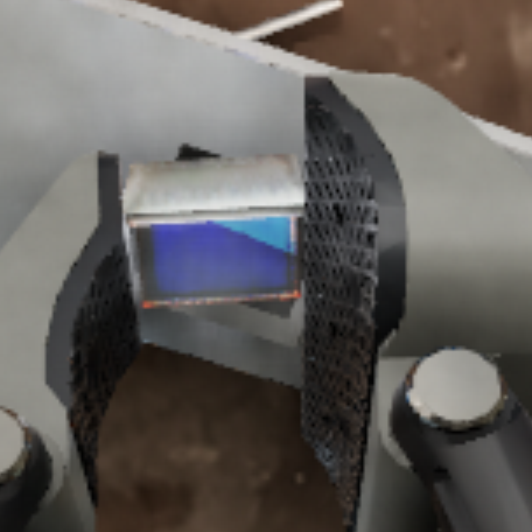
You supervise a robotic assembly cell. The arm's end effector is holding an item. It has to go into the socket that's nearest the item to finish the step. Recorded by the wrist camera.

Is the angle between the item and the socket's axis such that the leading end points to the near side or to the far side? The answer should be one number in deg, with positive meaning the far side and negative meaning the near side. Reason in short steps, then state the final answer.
Leading end at (217, 230)
10 mm back along its center line: (218, 256)
If it were straight, that would be at (218, 252)
The difference has a component of 4.6 px to the far side
At about 7.85 px/mm, that's 4.6 / 7.85 = 0.6 mm
Its tail end leans asin(0.6 / 10) = 3° that way, so its leading end points to the near side
Answer: -3

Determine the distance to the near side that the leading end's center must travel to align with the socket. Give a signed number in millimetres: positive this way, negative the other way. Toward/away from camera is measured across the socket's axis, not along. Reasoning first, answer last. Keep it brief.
Leading end at (217, 230), socket at (240, 248)
Gap along the axis ≈ 2.1 mm
Pushed straight in, it lands at (217, 226)
Its miss has a component of 24.3 px to the near side
Scale that way ≈ 7.22 px/mm
Offset = 24.3 / 7.22 = 3.4 mm
Answer: -3.4

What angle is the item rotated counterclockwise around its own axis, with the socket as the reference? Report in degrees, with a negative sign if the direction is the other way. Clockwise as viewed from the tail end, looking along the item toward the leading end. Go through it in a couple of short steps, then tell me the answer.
Across its leading end, its midline runs from (137, 235) to (298, 225)
Matched to the socket, that would run from (140, 206) to (293, 254)
So it's rolled about 22° counterclockwise
Answer: +22

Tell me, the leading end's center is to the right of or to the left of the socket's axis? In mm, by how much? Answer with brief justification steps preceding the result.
Leading end at (217, 230), socket at (240, 248)
Gap along the axis ≈ 2.1 mm
Pushed straight in, it lands at (217, 226)
Its miss has a component of 20.7 px left
Scale that way ≈ 7.5 px/mm
Offset = 20.7 / 7.5 = 2.8 mm
Answer: 2.8 mm left

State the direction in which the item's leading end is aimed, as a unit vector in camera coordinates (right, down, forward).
[0.04, -0.30, 0.95]

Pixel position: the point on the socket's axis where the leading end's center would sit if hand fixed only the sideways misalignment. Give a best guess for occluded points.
(240, 253)
